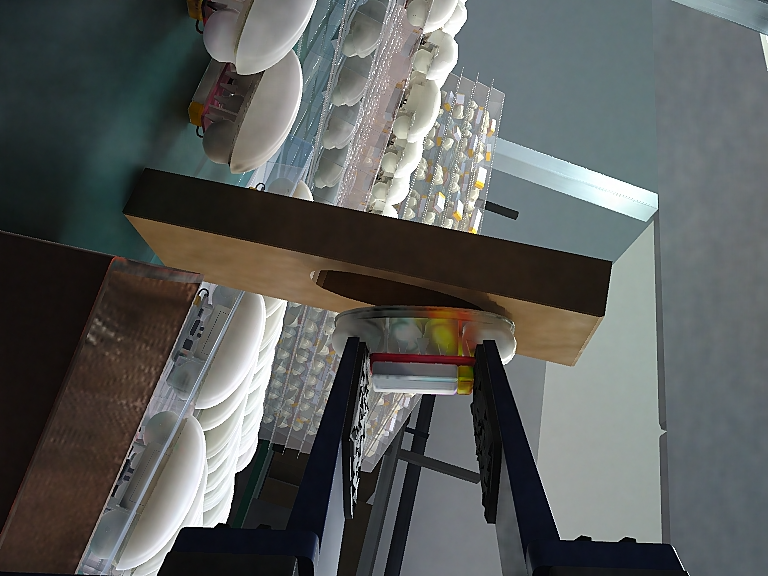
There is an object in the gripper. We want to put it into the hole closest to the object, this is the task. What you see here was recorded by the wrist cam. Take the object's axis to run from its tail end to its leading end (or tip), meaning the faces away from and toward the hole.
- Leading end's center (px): [423, 325]
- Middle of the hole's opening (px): [396, 296]
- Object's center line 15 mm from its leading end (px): [422, 363]
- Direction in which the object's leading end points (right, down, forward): [0.07, -0.78, 0.62]
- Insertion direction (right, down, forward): [0.27, -0.87, 0.41]
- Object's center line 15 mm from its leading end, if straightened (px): [412, 366]
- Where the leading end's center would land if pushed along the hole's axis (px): [430, 301]
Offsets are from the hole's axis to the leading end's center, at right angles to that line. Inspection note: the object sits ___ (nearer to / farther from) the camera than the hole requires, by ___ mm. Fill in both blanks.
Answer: Nearer to, 4.0 mm
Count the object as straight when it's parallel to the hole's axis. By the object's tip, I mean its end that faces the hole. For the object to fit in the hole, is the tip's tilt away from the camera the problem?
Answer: Yes
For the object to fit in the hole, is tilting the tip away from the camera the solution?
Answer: No
